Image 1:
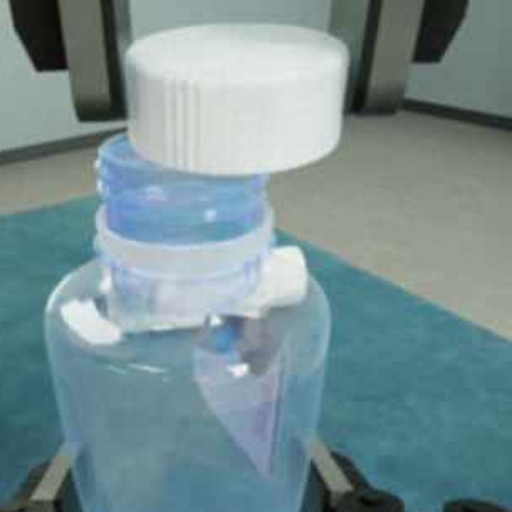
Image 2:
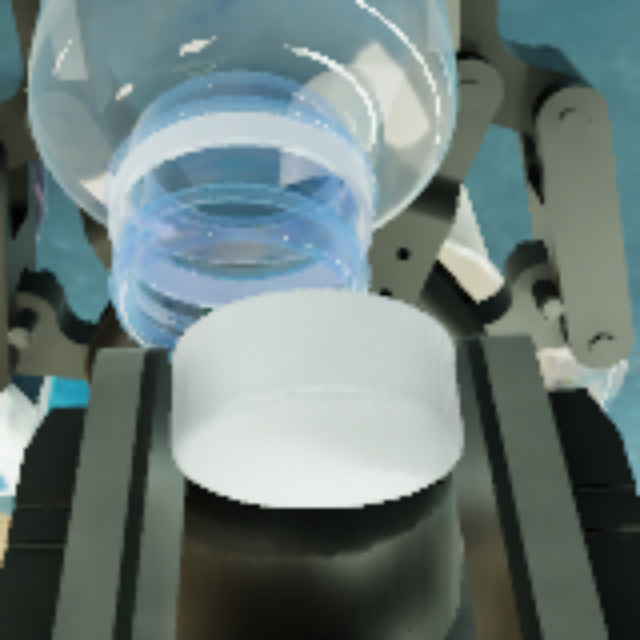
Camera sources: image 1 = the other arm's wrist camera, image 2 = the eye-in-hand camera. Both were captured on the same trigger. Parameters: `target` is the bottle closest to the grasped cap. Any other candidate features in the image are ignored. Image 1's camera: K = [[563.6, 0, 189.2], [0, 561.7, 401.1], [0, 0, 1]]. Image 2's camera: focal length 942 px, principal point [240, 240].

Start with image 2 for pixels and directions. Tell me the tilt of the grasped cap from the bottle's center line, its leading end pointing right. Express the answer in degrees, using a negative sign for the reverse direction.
+0.2
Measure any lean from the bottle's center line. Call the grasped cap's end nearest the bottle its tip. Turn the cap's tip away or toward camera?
away
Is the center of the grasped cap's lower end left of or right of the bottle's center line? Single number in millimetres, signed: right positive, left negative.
+8.1
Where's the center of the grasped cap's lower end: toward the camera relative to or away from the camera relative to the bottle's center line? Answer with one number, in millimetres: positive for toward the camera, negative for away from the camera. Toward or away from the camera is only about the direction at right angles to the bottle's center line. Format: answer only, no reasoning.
-6.1
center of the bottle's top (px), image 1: [182, 144]
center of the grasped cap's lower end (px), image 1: [233, 134]
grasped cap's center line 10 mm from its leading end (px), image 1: [234, 60]
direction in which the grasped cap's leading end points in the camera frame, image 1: [0.03, 0.72, 0.69]
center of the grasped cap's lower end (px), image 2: [312, 361]
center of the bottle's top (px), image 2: [239, 311]
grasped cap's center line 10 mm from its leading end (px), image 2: [315, 444]
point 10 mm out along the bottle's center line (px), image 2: [238, 390]
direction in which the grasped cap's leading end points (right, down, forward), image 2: [0.01, -0.82, 0.58]
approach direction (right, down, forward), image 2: [0.01, -0.77, 0.64]
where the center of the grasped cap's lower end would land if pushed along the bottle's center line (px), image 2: [311, 341]
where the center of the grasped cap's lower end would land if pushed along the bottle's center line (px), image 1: [232, 154]
